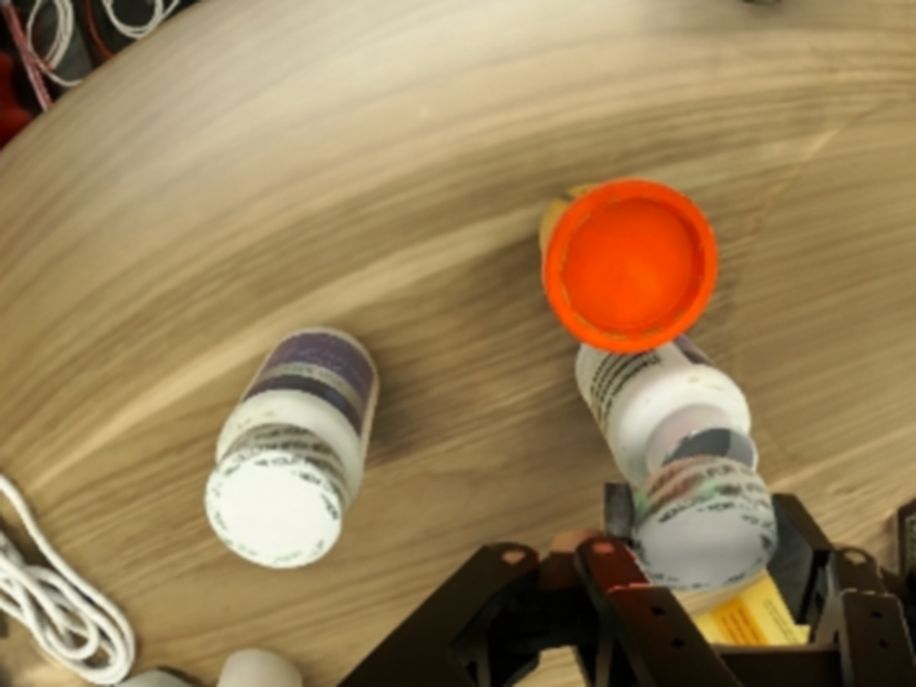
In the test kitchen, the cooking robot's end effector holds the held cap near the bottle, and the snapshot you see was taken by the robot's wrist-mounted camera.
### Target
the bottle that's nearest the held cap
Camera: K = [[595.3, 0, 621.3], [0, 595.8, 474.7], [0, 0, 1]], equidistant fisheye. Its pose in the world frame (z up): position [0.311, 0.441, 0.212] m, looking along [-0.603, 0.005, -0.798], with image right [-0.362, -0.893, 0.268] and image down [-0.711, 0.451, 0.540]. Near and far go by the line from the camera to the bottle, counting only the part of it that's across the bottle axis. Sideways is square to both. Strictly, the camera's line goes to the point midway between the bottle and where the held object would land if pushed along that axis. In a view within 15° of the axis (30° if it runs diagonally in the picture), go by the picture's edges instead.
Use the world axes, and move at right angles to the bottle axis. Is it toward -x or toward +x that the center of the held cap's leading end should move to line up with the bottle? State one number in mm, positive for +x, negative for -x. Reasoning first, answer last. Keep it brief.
Move to the right ≈ 7.4 mm, along [0.16, -0.99, 0.00]
Move away from the viewer ≈ -2.3 mm, along [-0.99, -0.16, 0.00]
x: 7.4 × 0.16 + -2.3 × -0.99 = 3.5 mm
Answer: 3.5
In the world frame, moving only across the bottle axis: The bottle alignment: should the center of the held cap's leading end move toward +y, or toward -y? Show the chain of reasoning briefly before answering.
Move to the right ≈ 7.4 mm, along [0.16, -0.99, 0.00]
Move away from the viewer ≈ -2.3 mm, along [-0.99, -0.16, 0.00]
y: 7.4 × -0.99 + -2.3 × -0.16 = -7.0 mm
Answer: -y
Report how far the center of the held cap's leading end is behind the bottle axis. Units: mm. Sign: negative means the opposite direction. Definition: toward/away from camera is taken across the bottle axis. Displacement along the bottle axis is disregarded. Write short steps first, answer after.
Leading end at (700, 504), bottle at (709, 471)
Gap along the axis ≈ 7.0 mm
Pushed straight on, it lands at (691, 490)
Its miss has a component of 5.8 px away from the viewer
Scale that way ≈ 2.58 px/mm
Offset = 5.8 / 2.58 = 2.2 mm
Answer: 2.2
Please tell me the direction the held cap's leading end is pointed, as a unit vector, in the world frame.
[0.03, -0.30, -0.95]
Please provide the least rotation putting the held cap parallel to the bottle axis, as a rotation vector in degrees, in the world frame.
[17, 2, 0]
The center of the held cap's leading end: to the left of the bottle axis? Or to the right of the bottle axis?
left
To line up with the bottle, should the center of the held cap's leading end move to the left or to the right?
right
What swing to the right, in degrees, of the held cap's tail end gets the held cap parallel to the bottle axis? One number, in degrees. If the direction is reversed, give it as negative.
17
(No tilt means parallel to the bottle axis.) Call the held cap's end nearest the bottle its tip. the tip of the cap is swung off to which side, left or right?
right
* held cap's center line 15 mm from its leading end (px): (705, 544)
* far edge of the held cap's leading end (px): (726, 543)
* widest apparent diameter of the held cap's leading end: 135 px
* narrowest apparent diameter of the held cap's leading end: 95 px
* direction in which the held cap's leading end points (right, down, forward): [0.00, -0.67, 0.74]
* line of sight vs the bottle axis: 41 deg
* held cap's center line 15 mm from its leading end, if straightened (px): (721, 537)
